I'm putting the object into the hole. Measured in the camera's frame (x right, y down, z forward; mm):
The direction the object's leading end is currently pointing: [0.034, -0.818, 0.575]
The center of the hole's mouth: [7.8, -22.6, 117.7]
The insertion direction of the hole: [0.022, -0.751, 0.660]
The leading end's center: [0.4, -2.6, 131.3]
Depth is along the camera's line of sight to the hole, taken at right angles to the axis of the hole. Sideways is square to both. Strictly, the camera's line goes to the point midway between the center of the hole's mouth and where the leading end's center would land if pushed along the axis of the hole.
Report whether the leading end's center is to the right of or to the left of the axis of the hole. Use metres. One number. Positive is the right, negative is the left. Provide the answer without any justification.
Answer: -0.0078
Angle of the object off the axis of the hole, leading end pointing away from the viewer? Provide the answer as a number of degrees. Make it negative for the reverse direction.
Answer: -6
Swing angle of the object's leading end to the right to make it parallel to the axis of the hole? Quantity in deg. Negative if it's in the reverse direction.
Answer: -1
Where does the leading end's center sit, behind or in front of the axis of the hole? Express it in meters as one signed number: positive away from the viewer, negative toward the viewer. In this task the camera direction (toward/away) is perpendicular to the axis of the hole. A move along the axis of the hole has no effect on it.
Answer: 0.0232
